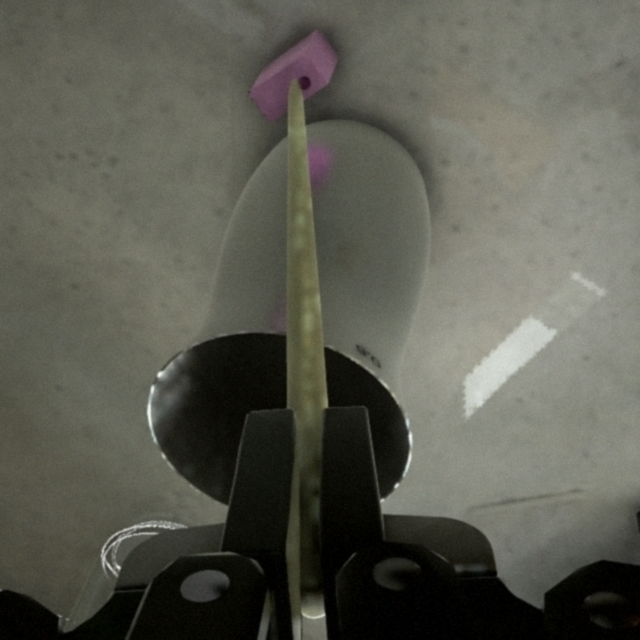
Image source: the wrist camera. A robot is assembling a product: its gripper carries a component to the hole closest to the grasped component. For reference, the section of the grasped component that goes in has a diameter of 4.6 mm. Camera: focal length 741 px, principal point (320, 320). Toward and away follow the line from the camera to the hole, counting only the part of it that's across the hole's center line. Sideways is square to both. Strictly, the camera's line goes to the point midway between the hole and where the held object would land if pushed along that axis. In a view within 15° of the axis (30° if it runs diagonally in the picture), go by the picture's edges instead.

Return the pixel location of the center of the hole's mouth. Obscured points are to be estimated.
(304, 83)

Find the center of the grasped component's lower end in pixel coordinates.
(294, 82)

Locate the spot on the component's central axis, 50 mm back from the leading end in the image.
(296, 129)

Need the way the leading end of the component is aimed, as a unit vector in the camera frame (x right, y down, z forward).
[-0.04, -0.57, 0.82]

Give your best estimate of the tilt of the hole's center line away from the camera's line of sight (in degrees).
21°

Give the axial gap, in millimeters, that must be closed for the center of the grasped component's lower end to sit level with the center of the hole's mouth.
6 mm

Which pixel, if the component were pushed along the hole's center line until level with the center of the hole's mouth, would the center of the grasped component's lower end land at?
(297, 76)

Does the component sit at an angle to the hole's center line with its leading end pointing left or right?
left

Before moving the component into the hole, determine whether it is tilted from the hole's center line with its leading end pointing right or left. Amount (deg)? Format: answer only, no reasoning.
left, 9°

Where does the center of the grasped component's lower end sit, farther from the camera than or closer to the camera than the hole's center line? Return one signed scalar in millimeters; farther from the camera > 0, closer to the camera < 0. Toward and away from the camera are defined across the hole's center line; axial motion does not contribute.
-1

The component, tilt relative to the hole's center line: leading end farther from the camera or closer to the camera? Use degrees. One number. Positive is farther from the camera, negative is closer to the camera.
6

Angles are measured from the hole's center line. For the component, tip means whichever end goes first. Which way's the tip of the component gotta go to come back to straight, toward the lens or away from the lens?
Toward
